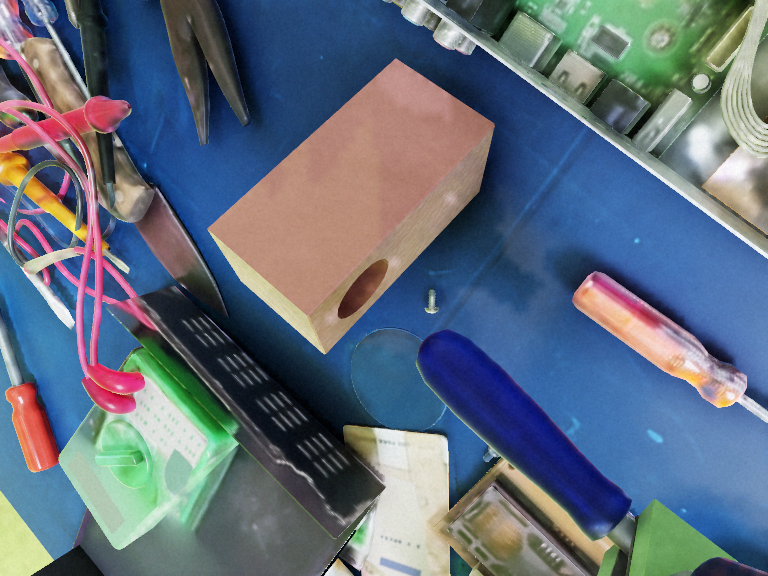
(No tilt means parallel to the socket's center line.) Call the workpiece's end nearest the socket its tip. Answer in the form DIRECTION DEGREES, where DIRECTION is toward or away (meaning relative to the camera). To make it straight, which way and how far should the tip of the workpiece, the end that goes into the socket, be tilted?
toward 7
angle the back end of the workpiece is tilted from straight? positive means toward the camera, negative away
+7°
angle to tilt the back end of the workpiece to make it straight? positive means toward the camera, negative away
-7°
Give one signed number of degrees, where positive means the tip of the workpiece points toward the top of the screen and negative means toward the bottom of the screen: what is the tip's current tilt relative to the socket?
5
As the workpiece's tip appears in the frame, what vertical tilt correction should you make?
Tip tilted down
